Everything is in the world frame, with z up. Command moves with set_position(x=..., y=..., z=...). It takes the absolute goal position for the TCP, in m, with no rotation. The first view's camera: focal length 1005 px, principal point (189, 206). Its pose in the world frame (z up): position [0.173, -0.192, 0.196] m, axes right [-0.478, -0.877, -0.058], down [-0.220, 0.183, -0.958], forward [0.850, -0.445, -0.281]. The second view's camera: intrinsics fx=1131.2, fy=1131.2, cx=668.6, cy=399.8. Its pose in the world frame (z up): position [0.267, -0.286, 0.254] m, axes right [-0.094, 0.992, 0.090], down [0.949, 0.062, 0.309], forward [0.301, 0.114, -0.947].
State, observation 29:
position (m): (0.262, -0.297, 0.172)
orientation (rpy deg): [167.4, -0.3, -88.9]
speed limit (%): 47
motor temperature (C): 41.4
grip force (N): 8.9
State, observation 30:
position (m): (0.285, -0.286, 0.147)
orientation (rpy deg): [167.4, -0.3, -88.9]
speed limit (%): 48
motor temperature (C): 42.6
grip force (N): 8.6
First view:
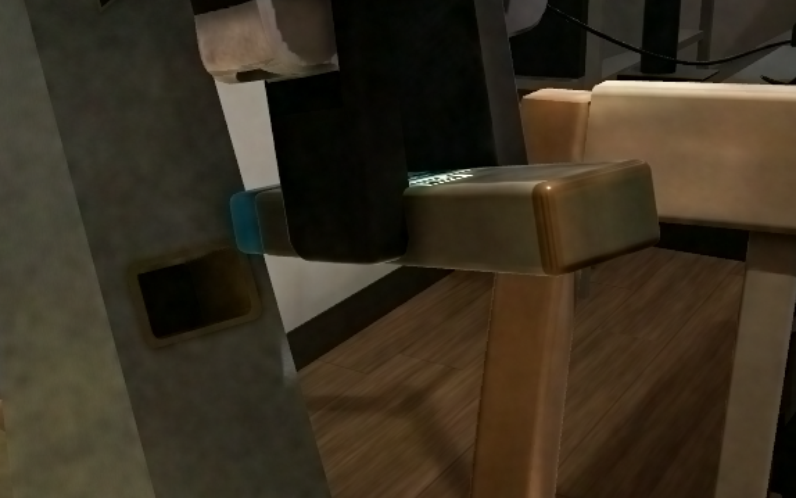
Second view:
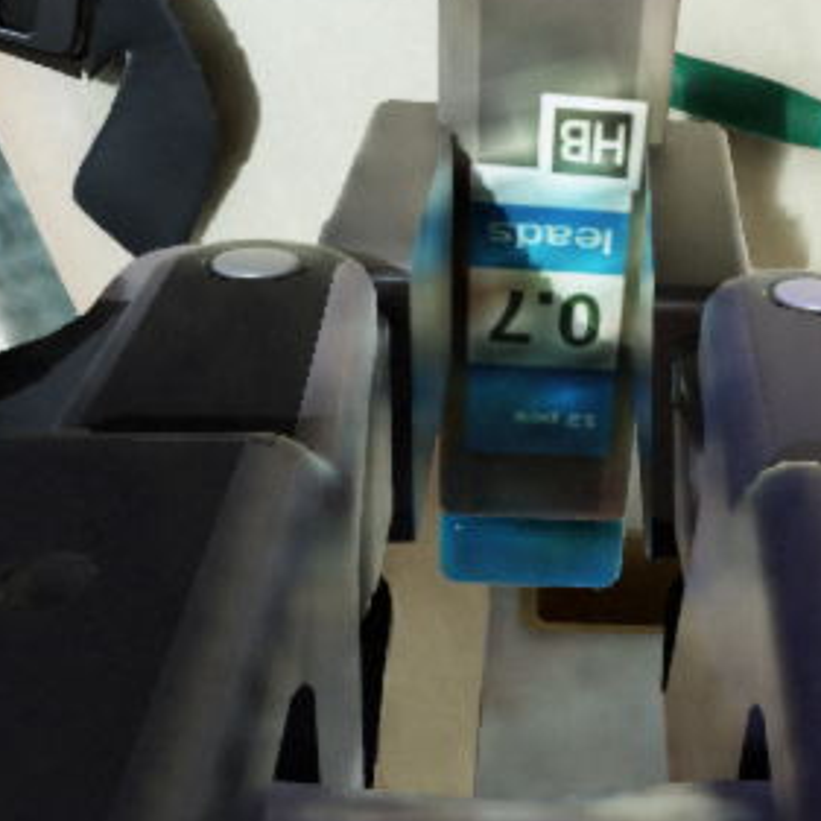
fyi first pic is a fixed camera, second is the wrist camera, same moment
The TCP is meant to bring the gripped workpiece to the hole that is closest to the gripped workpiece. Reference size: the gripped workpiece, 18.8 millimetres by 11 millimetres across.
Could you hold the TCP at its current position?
set_position(x=0.285, y=-0.286, z=0.147)
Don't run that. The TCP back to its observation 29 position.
set_position(x=0.262, y=-0.297, z=0.172)
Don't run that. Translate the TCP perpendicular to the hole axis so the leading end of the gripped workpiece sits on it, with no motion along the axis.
set_position(x=0.281, y=-0.274, z=0.138)
